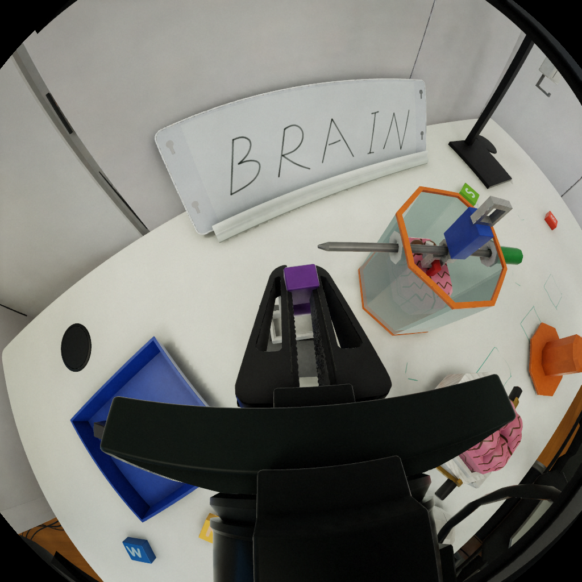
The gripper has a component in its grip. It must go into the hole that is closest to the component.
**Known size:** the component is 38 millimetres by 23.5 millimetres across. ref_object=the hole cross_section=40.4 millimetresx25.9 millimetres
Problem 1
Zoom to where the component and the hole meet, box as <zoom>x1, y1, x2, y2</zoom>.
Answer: <zoom>230, 260, 350, 380</zoom>
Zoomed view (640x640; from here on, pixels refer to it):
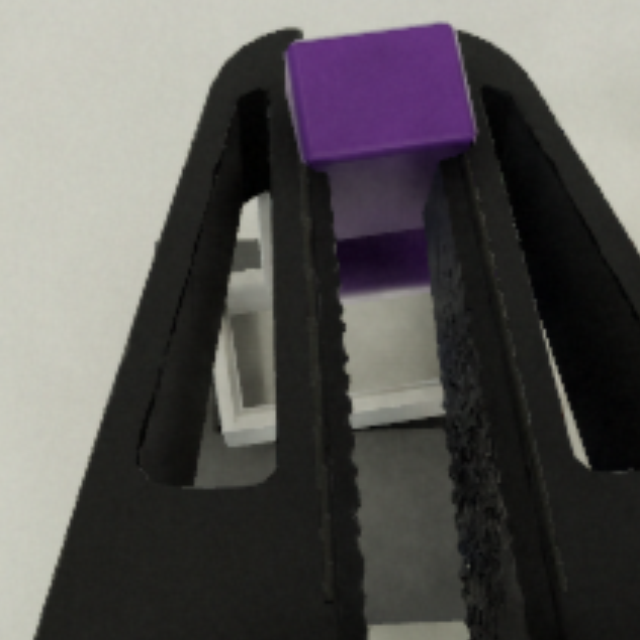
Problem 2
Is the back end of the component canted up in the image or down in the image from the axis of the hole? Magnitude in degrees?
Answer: Up, 1 degree
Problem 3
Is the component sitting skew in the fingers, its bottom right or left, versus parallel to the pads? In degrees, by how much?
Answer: 0 degrees
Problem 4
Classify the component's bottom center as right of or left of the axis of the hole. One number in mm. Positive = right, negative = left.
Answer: -0.2
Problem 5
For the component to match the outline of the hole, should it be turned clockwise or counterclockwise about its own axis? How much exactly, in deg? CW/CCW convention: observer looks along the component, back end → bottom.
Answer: Clockwise, 7 degrees
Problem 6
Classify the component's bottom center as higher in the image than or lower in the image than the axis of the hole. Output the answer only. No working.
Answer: Lower
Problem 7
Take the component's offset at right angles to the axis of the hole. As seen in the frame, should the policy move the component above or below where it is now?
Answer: Above
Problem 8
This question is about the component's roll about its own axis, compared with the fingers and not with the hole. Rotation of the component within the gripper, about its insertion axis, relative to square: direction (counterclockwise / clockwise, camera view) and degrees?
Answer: counterclockwise, 7°
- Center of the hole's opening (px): [339, 350]
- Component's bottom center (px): [339, 356]
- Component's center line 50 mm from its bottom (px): [353, 272]
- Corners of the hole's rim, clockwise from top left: [211, 274], [461, 269], [469, 427], [212, 433]
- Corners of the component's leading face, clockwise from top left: [207, 302], [447, 267], [474, 409], [227, 447]
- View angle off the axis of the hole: 11 degrees
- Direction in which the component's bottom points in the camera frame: [-0.02, 0.34, 0.94]
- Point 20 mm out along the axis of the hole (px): [344, 325]
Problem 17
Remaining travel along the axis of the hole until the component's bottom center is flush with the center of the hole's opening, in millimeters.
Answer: Unclear from nearly end-on: probably 0 to 18 mm. A look from the side would help.
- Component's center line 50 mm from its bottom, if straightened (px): [356, 280]
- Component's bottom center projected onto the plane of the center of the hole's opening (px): [338, 364]
